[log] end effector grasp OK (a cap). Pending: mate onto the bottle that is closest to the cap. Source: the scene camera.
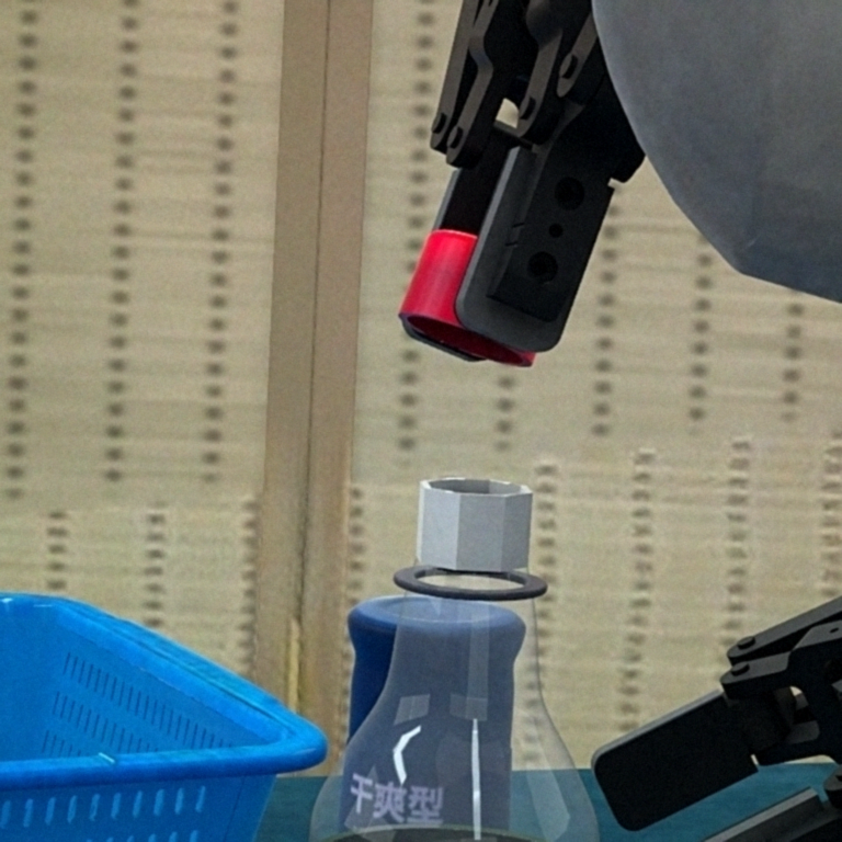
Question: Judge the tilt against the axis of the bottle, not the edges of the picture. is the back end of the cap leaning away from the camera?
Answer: yes
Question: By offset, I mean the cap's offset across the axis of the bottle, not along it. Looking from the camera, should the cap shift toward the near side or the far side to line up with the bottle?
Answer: Far side
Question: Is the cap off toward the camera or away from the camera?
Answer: toward the camera
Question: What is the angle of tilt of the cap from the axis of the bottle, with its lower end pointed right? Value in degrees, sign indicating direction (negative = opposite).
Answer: -17
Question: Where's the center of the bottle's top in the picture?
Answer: (476,486)
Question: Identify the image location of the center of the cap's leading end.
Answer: (465,340)
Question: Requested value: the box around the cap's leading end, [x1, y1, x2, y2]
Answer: [397, 312, 532, 367]
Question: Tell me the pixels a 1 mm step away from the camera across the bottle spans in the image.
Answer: 0.7
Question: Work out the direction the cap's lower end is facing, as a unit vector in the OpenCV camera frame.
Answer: [-0.35, 0.93, -0.12]
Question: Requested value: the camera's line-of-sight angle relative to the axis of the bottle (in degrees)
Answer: 82°
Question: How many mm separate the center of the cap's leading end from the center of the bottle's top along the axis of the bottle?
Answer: 31.2 mm
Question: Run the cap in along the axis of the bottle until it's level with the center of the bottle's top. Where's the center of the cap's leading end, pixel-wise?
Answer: (456,488)
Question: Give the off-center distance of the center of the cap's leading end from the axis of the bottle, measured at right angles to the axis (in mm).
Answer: 5.6 mm
